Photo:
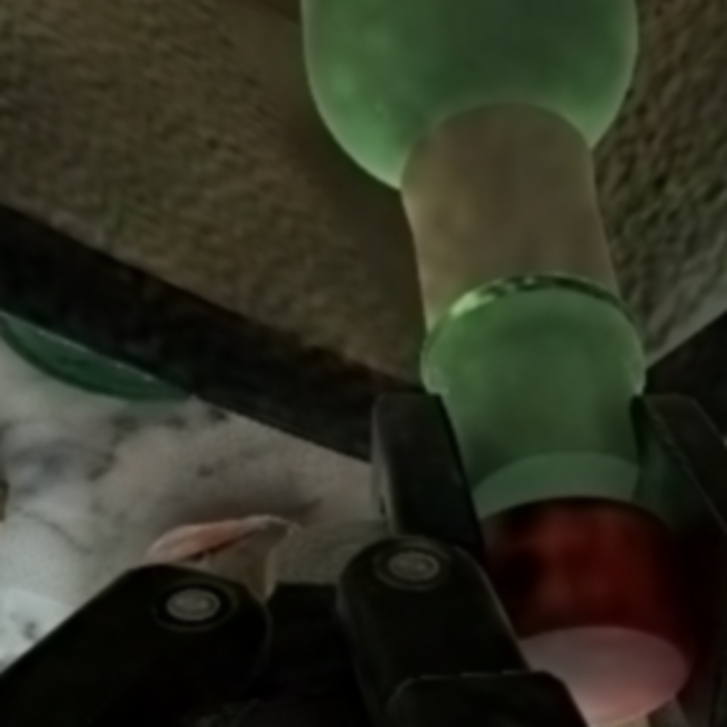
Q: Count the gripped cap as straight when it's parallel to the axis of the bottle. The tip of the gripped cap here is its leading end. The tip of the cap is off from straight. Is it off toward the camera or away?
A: toward
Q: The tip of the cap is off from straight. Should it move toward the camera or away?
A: away
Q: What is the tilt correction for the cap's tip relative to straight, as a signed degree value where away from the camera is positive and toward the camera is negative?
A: +3°
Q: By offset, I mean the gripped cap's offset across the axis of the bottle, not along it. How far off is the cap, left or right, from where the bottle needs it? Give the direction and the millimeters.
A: 1.4 mm left
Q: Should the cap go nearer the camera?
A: No
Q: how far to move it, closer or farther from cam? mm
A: farther, 8.8 mm
